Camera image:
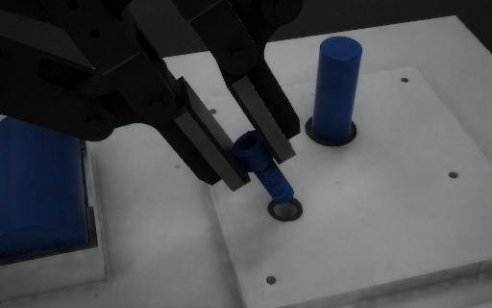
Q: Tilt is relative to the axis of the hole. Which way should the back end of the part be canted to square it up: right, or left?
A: It should be canted right.
